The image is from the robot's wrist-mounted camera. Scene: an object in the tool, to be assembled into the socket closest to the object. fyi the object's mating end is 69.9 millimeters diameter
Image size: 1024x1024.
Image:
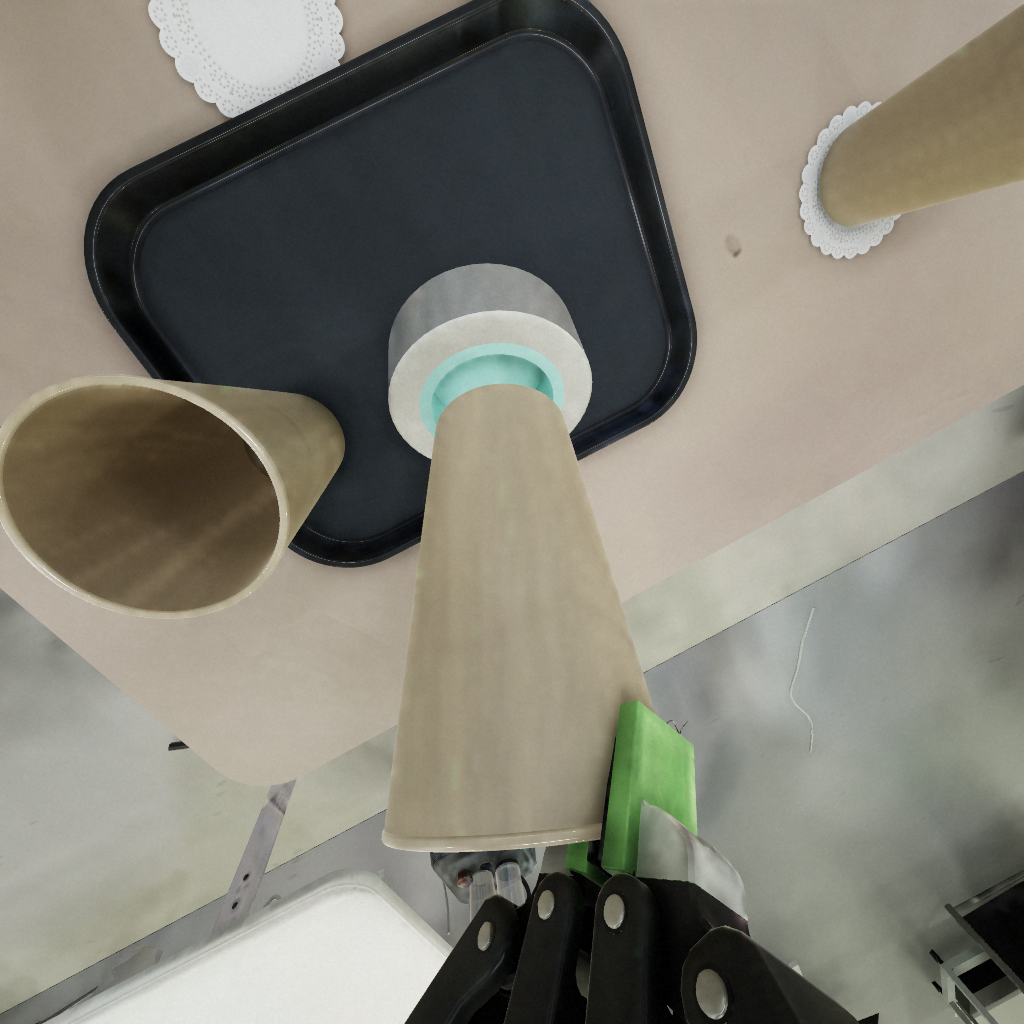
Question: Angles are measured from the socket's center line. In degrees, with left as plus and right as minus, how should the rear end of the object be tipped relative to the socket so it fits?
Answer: -4.7°
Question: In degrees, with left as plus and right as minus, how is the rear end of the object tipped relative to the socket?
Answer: +4.7°
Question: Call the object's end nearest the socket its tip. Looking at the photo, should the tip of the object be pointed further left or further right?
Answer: It should be pointed further left.
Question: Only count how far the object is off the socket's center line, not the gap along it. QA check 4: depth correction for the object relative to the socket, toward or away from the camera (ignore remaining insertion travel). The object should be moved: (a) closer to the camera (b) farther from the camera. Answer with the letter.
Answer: b
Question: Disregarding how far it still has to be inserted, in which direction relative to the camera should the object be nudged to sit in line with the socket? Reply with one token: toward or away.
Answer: away
